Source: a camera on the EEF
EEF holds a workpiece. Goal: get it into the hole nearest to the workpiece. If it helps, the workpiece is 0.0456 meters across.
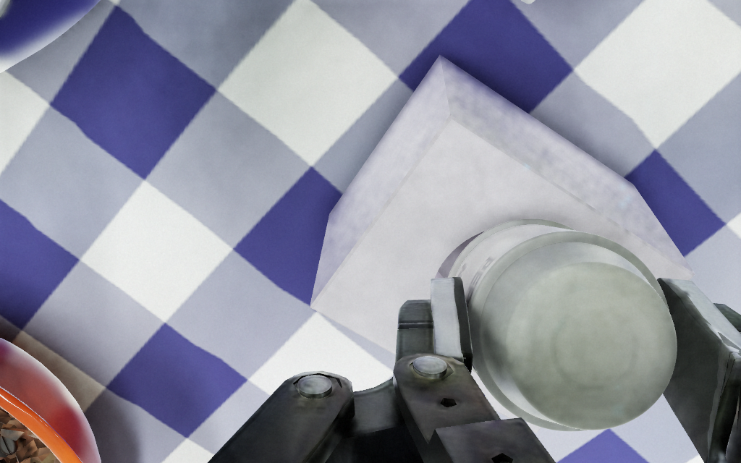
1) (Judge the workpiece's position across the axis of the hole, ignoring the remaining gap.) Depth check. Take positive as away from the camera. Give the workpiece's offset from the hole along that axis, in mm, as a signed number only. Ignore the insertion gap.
-5
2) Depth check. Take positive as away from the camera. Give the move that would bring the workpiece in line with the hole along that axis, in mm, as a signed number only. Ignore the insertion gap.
+5
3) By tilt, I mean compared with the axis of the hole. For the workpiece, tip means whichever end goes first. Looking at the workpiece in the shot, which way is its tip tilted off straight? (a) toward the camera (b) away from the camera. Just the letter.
b
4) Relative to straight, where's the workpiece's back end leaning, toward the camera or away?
It's leaning toward the camera.
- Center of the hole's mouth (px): (514, 300)
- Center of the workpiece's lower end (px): (530, 305)
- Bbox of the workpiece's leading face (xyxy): [443, 218, 618, 391]
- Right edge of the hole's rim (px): (599, 280)
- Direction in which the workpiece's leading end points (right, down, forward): [0.06, 0.00, 1.00]
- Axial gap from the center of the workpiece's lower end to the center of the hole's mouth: 13 mm
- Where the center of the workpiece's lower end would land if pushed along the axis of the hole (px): (523, 280)
